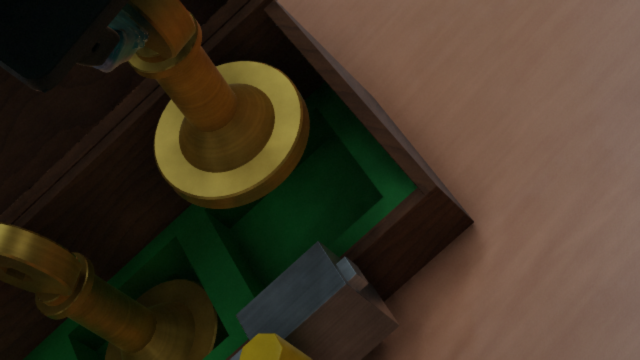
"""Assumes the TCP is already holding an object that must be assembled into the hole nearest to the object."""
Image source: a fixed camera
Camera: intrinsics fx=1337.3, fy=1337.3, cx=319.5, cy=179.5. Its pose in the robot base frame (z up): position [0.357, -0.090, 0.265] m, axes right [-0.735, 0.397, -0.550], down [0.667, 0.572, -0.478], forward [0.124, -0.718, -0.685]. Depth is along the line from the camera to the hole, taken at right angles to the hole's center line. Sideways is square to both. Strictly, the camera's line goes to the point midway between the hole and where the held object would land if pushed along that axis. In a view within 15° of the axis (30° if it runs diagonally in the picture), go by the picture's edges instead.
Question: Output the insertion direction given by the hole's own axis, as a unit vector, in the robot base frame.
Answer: [0.00, 0.00, -1.00]
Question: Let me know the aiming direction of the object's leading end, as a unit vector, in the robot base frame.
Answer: [0.18, -0.19, -0.96]
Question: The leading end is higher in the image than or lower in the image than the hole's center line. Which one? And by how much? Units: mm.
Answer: 3.9 mm higher
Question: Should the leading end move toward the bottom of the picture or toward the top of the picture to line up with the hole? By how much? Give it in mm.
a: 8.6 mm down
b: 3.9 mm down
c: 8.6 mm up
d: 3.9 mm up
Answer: b
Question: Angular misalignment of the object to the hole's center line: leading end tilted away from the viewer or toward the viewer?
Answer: away
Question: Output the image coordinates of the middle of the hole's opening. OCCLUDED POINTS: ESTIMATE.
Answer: (289, 203)
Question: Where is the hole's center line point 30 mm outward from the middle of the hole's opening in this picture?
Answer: (222, 148)
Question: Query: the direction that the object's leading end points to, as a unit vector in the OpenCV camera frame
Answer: [0.32, 0.47, 0.82]
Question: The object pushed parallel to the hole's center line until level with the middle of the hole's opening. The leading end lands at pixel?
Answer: (300, 194)
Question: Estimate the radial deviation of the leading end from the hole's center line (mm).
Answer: 4.1
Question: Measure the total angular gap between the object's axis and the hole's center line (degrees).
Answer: 15
